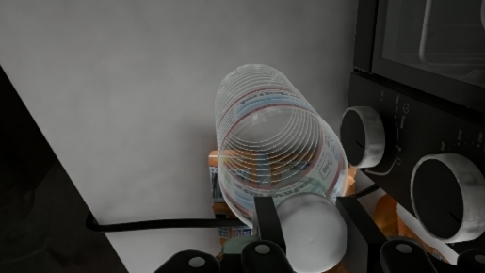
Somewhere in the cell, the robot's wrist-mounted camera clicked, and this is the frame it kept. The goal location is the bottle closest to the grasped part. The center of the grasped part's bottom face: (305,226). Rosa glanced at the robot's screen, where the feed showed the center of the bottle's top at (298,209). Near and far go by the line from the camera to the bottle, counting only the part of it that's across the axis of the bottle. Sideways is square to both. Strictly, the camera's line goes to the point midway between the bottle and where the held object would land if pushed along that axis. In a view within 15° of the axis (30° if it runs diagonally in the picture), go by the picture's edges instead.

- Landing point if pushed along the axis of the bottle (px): (298,209)
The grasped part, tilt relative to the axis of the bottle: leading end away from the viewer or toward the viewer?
Away
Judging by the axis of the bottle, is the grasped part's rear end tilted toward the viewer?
Yes
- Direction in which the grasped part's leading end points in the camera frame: [-0.02, -0.18, 0.98]
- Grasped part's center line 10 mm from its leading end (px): (311,239)
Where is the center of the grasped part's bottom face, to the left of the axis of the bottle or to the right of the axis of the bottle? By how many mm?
0.1 mm left
